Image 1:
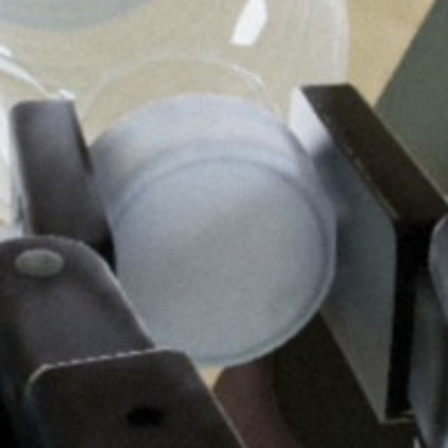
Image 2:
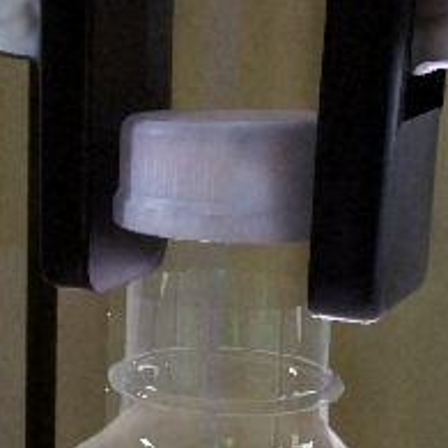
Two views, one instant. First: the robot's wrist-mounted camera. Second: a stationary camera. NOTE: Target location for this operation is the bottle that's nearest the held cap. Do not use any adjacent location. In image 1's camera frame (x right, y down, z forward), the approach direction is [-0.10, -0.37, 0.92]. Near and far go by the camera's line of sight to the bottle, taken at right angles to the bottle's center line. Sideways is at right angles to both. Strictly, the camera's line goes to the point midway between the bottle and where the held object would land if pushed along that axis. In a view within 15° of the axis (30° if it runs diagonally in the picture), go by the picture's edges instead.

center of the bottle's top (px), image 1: [175, 157]
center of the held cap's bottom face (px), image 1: [191, 210]
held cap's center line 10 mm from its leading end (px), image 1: [209, 253]
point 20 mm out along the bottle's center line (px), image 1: [208, 232]
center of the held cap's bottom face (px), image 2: [238, 223]
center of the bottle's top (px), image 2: [224, 369]
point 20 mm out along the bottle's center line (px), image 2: [232, 202]
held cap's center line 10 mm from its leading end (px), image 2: [242, 135]
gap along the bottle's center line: 17.9 mm
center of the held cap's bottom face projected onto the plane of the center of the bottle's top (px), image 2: [230, 374]
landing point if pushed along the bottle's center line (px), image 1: [163, 144]

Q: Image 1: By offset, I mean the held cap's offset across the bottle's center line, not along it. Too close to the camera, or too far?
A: Too close.

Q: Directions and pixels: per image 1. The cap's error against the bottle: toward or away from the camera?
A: Toward

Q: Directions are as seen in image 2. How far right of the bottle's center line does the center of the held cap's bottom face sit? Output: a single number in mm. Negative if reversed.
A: 0.8

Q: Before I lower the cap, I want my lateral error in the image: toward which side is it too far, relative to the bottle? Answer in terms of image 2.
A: The right.

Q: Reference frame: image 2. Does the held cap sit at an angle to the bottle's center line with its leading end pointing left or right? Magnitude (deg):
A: 0°
